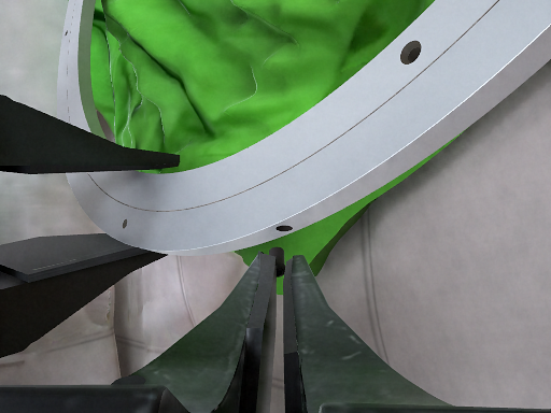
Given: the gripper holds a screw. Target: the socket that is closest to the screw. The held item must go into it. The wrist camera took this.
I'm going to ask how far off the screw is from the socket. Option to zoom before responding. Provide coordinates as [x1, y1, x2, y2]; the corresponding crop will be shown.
[220, 200, 330, 310]
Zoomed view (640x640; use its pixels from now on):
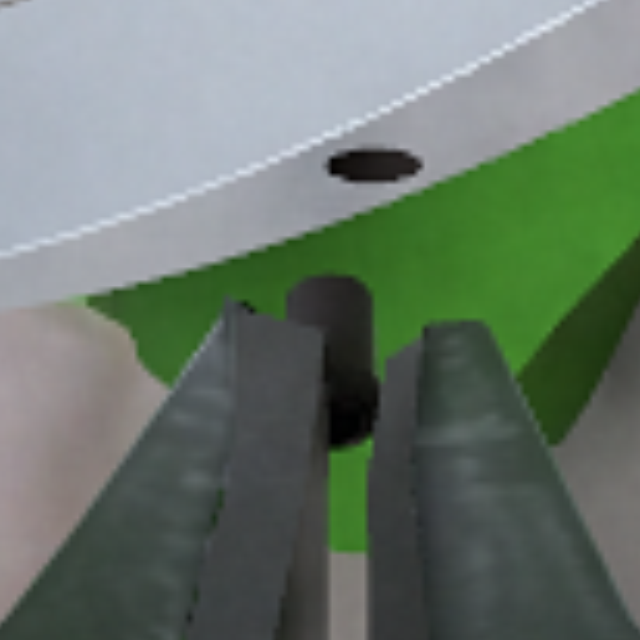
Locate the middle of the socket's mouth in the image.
(373, 165)
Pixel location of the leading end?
(329, 301)
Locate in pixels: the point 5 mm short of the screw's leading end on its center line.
(332, 387)
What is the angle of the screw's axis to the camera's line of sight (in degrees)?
51.0°
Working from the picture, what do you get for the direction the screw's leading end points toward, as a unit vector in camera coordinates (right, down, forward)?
[-0.02, -0.73, 0.69]
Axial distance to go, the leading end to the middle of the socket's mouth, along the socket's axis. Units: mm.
4.7 mm
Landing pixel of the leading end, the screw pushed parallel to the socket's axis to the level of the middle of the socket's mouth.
(328, 207)
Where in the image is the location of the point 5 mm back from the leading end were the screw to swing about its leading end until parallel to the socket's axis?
(330, 404)
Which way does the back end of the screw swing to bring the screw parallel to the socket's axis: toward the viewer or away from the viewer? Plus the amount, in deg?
away, 19.7°
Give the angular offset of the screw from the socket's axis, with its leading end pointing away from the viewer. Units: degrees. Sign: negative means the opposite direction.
19.7
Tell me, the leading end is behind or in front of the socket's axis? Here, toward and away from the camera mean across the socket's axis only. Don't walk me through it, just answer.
behind
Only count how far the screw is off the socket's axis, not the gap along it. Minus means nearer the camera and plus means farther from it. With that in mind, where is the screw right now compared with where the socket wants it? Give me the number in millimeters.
+5.3 mm
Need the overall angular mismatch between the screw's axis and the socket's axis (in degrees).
19.7°
